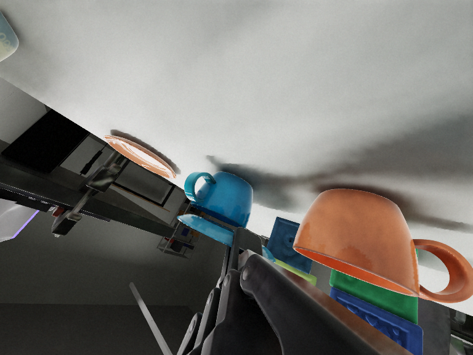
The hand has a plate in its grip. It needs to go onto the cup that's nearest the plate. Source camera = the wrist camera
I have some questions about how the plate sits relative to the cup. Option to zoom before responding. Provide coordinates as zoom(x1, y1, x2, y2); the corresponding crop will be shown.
zoom(160, 120, 330, 290)
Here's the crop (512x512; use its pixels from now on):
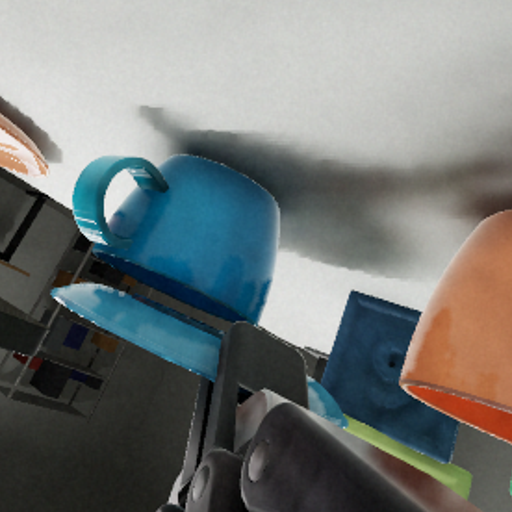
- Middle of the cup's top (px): (173, 290)
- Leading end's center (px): (208, 325)
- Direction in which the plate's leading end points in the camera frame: [0.39, -0.88, 0.28]
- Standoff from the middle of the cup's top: 5 mm
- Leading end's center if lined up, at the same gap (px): (166, 306)
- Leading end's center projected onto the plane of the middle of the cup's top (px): (215, 310)

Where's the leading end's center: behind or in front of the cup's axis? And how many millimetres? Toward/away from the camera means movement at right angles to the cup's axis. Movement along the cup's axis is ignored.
Unclear from this view: probably between 12 mm in front and 13 mm behind. A closer look or another angle would help.

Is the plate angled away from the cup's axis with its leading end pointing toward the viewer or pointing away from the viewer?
Toward

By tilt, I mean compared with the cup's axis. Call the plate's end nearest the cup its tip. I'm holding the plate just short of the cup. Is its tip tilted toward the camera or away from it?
Toward the camera.

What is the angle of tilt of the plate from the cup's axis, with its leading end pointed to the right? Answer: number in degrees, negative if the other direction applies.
-0.8

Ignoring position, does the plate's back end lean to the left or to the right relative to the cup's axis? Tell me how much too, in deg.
Right, 0.8°
